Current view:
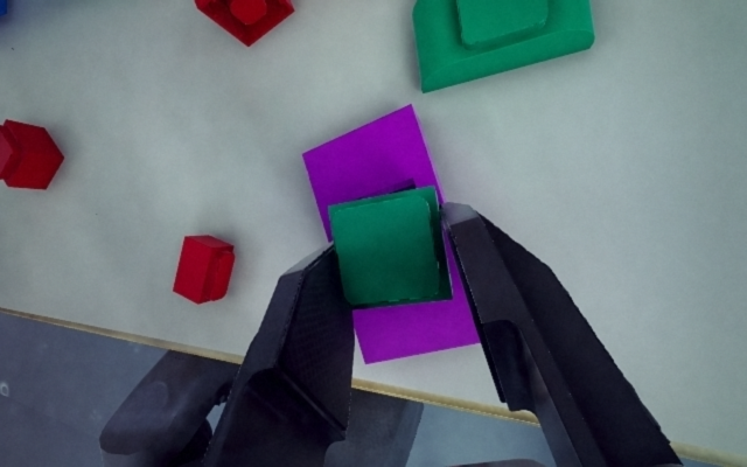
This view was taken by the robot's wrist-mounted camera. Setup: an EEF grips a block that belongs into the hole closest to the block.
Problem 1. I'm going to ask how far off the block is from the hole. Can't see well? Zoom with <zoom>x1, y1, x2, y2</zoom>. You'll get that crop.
<zoom>260, 80, 550, 370</zoom>
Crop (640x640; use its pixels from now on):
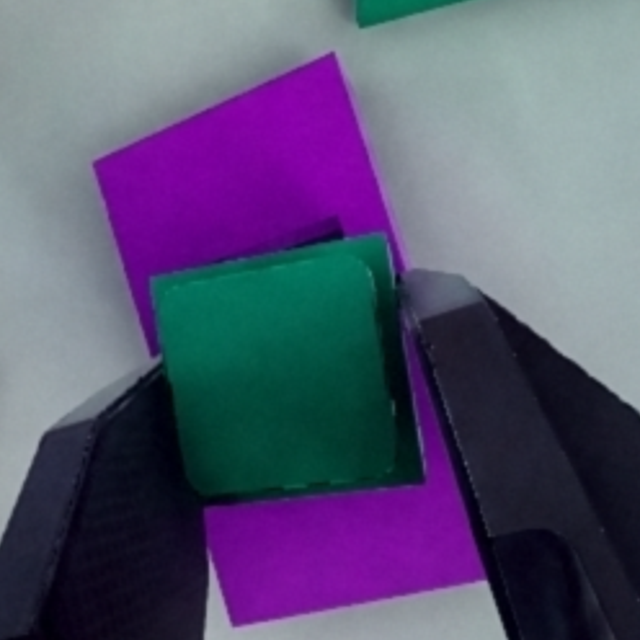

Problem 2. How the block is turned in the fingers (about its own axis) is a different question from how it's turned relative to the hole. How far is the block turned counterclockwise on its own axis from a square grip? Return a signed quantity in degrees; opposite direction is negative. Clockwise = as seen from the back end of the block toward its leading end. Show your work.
Across its leading end, its midline runs from (288, 268) to (320, 468)
Square in the fingers, that would run from (275, 271) to (333, 466)
So it's rolled about 8° clockwise
Answer: -8

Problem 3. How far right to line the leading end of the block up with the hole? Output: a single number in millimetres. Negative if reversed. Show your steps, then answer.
Leading end at (304, 367), hole at (279, 332)
Gap along the axis ≈ 13.6 mm
Pushed straight in, it lands at (322, 361)
Its miss has a component of 43.4 px right
Scale that way ≈ 5.62 px/mm
Offset = 43.4 / 5.62 = 7.7 mm
Answer: -7.7

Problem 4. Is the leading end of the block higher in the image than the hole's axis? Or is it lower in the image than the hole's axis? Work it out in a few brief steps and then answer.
Leading end at (304, 367), hole at (279, 332)
Gap along the axis ≈ 13.6 mm
Pushed straight in, it lands at (322, 361)
Its miss has a component of 28.9 px down in the image
Scale that way ≈ 5.76 px/mm
Offset = 28.9 / 5.76 = 5.0 mm
Answer: Lower

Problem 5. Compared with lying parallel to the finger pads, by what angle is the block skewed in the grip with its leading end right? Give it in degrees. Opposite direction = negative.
0

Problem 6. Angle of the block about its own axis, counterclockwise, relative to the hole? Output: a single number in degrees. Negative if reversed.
-8

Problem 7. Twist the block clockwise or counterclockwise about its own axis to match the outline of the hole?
Counterclockwise

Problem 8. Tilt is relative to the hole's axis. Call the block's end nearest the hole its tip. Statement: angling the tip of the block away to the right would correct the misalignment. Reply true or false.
true

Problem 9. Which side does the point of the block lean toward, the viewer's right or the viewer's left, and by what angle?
The viewer's left, 4°

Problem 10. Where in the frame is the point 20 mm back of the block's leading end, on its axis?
(278, 376)

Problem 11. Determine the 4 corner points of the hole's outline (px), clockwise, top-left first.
(174, 275), (337, 214), (396, 394), (225, 442)

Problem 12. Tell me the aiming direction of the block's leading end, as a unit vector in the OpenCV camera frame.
[0.24, -0.01, 0.97]

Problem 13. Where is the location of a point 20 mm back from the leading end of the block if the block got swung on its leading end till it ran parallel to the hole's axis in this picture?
(266, 380)
